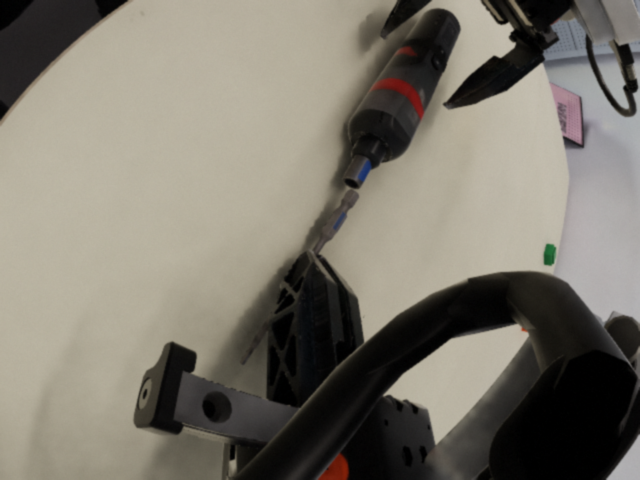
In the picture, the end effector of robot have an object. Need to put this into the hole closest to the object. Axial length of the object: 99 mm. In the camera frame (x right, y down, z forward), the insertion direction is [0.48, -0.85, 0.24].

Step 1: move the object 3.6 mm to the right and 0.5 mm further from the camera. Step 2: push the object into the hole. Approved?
Not yet. That move goes the wrong way. Tilt the object's tail end 4° to the right and 6° nearer to the camera, pivoting on its leading end. Shift the object 3.6 mm to the left and 0.5 mm further from the camera. Then slide it straight in.

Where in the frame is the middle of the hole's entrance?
(351, 183)

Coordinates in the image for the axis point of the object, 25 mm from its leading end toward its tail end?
(326, 234)

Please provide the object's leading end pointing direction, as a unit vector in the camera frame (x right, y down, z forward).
[0.54, -0.83, 0.14]

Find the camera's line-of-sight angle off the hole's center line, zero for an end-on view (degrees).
64

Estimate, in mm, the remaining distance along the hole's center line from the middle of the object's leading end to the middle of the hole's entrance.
3.7 mm

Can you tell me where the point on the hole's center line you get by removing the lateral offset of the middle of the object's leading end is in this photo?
(347, 189)

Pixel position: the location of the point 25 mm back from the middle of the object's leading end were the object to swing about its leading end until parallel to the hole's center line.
(330, 235)

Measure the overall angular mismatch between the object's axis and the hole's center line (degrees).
7
